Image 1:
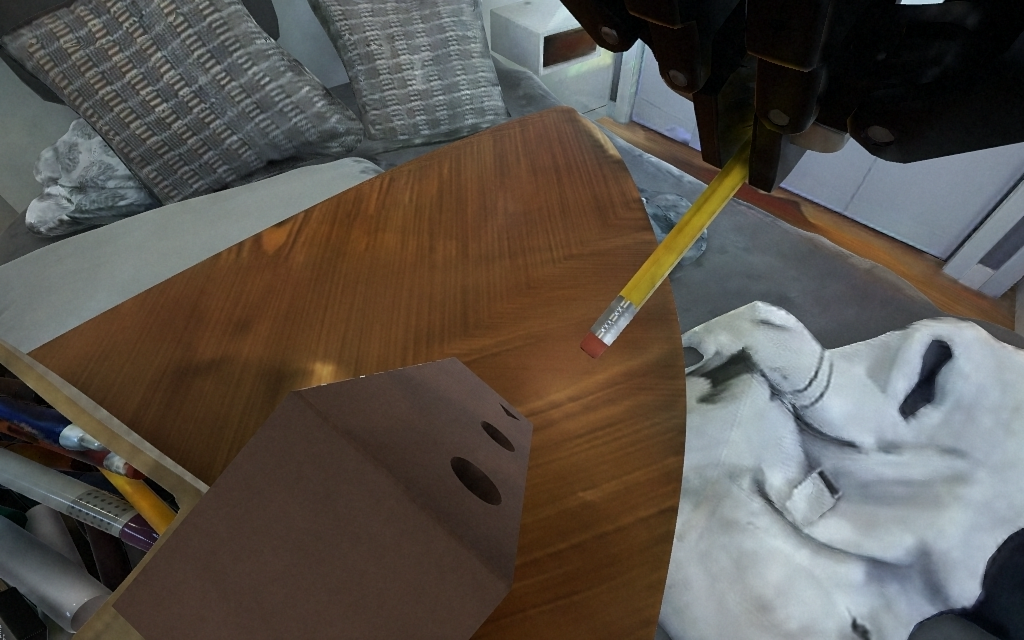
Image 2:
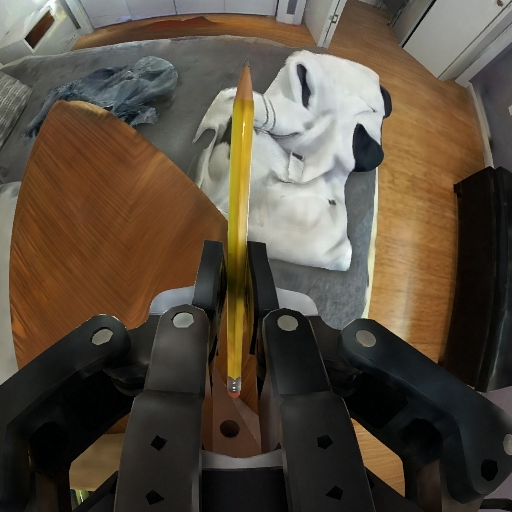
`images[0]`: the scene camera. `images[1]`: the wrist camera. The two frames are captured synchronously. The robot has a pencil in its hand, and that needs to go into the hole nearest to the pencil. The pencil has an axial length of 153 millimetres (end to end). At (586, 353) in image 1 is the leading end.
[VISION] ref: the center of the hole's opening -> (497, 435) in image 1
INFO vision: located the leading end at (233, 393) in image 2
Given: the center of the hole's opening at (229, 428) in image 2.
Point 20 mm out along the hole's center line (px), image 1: (543, 381)
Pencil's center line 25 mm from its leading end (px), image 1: (642, 286)
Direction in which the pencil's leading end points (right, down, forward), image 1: [-0.63, 0.77, 0.02]
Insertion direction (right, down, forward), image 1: [-0.64, 0.77, 0.01]
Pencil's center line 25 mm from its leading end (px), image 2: (234, 365)
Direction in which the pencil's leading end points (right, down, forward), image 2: [-0.07, 0.90, 0.43]
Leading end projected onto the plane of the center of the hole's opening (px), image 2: (233, 421)
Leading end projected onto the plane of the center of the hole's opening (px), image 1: (511, 442)
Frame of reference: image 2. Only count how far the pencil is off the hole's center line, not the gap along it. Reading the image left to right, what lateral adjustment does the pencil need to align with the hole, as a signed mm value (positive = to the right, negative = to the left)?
-2.3 mm
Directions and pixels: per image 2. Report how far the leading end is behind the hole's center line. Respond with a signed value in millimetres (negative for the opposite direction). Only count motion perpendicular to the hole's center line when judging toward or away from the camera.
5.9
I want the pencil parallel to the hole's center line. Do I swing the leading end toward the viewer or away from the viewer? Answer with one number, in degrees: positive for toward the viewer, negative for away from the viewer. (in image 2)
1
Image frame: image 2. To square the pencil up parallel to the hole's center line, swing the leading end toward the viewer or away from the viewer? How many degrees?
1° toward
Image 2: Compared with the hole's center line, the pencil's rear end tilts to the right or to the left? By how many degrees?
0°
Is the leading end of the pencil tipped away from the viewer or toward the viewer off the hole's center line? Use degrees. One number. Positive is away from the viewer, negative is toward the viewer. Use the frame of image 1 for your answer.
0
